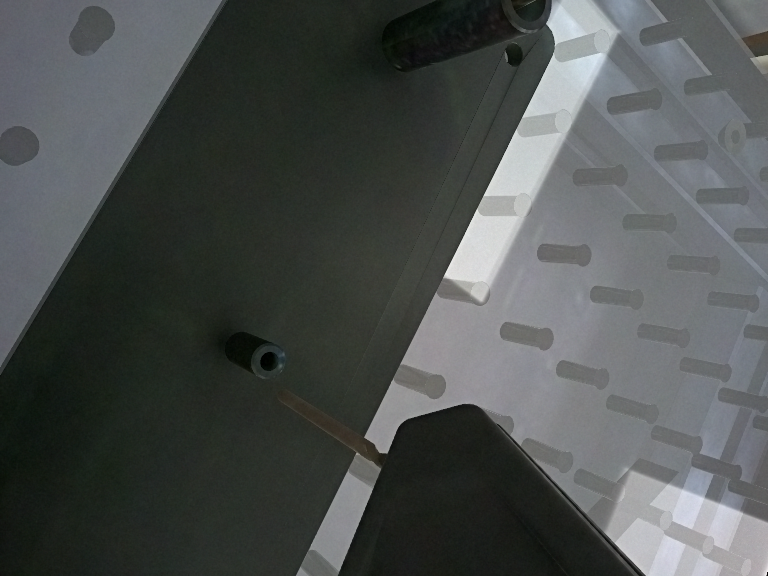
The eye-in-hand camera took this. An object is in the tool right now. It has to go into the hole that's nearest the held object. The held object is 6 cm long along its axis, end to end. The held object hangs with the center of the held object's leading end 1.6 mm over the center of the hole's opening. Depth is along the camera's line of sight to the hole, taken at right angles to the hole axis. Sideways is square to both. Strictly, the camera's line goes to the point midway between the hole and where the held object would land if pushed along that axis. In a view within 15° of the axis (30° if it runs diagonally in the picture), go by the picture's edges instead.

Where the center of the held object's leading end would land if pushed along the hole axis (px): (279, 393)
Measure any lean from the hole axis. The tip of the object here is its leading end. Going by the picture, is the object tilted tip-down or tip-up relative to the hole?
tip-up
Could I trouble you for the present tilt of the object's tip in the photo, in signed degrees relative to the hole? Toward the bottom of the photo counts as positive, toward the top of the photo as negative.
-2°
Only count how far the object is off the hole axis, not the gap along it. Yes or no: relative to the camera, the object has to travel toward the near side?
Yes
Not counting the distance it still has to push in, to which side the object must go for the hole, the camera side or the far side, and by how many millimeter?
To the camera side, 4.5 mm.
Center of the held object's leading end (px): (282, 395)
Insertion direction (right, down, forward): [-0.51, -0.09, 0.86]
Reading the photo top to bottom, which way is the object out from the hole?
Toward the bottom
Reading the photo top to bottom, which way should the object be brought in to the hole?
Toward the top
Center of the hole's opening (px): (269, 361)
